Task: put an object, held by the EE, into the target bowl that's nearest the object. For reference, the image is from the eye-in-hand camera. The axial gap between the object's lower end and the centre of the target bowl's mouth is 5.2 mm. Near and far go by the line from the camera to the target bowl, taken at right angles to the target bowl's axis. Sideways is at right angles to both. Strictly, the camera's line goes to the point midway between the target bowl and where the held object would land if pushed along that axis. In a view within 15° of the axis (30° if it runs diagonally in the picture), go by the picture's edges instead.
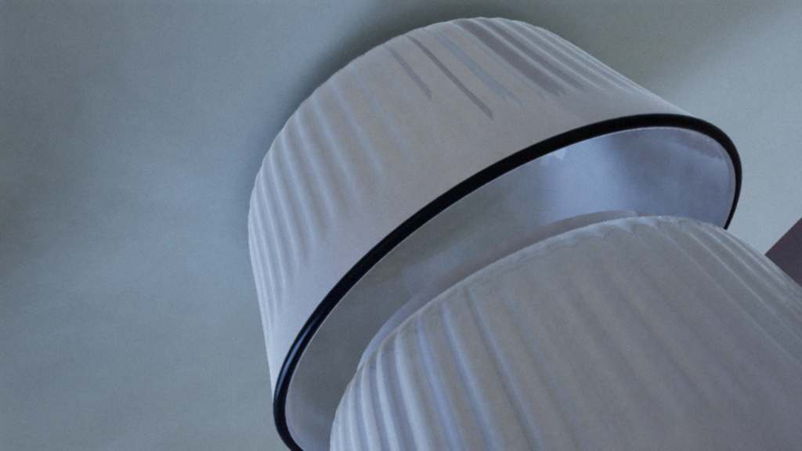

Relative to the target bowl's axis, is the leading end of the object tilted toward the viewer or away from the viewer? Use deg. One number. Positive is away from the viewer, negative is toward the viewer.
-1

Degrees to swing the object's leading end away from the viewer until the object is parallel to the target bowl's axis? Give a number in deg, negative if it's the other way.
1
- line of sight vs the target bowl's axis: 66°
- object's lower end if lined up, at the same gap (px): [533, 337]
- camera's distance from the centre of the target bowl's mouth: 20.4 cm
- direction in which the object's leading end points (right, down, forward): [-0.37, -0.77, 0.52]

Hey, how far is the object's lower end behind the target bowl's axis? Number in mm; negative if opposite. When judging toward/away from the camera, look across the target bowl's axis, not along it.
-11

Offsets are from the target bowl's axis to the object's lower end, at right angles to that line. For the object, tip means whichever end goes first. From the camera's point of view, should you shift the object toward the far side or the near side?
The far side

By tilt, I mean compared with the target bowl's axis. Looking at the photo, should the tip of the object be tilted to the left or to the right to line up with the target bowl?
To the left.
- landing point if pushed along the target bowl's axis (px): [506, 303]
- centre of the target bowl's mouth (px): [521, 318]
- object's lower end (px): [519, 322]
